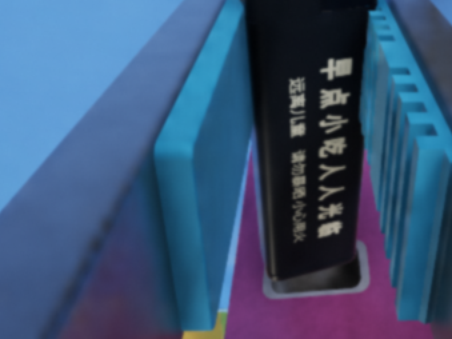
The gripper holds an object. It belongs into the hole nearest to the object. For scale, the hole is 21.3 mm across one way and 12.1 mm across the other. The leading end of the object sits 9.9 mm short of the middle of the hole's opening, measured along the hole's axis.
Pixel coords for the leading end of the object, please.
(307, 253)
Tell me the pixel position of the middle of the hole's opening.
(315, 267)
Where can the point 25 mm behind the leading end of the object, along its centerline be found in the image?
(307, 173)
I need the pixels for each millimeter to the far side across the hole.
3.7
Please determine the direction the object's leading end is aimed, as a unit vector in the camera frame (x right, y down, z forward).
[-0.01, 0.81, 0.58]
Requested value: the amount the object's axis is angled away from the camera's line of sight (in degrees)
36
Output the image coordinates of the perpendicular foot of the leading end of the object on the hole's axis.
(310, 242)
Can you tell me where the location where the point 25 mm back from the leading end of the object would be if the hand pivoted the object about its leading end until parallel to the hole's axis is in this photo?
(290, 176)
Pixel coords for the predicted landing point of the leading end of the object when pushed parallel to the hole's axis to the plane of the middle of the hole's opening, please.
(313, 278)
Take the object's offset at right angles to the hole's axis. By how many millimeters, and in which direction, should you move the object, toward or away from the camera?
3 mm away from the camera
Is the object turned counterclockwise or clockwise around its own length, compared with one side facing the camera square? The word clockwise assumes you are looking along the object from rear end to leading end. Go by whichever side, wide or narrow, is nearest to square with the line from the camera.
Counterclockwise
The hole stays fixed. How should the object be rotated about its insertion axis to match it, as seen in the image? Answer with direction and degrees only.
clockwise 16 degrees
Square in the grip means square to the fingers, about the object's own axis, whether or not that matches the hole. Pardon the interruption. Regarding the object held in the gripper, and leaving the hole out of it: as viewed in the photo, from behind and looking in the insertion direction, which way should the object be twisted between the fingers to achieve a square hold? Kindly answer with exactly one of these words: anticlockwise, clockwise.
clockwise
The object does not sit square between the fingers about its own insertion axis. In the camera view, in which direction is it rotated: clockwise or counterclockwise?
Counterclockwise
